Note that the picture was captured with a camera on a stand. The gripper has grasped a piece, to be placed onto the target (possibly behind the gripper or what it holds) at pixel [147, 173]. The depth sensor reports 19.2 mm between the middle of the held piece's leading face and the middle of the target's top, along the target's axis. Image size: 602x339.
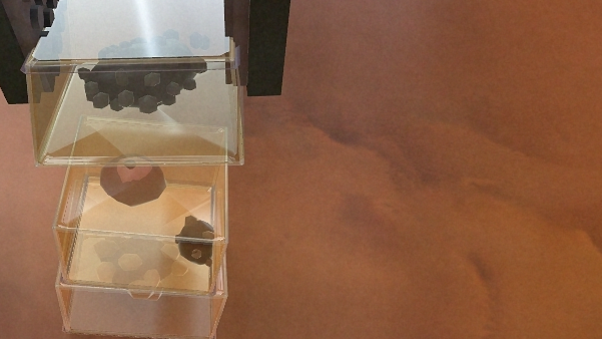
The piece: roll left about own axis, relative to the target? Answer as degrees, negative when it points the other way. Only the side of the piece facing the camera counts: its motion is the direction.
+1

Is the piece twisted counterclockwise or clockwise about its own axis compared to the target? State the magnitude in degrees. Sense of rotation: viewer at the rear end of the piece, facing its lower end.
clockwise, 1°

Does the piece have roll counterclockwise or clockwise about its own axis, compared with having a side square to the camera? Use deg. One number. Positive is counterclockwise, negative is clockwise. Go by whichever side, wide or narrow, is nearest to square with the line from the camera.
-8

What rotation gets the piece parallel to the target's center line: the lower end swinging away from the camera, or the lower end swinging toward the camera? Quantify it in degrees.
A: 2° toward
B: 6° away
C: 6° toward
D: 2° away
B

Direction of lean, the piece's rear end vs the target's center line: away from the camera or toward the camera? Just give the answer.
away

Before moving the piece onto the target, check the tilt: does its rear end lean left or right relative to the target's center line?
left

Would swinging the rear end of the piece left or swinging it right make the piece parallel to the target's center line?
right

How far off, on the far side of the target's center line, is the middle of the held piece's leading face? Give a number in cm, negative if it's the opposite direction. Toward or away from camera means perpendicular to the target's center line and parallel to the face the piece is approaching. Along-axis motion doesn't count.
-0.68

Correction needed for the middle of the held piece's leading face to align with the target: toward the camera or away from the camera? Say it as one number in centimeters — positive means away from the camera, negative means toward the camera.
+0.68
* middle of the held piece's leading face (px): (148, 109)
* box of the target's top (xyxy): [49, 113, 230, 244]
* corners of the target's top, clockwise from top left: (79, 113), (229, 125), (230, 244), (49, 229)
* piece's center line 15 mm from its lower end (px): (140, 18)
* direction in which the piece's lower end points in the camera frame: [0.07, 0.80, 0.60]
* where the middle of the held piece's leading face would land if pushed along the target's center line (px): (144, 198)
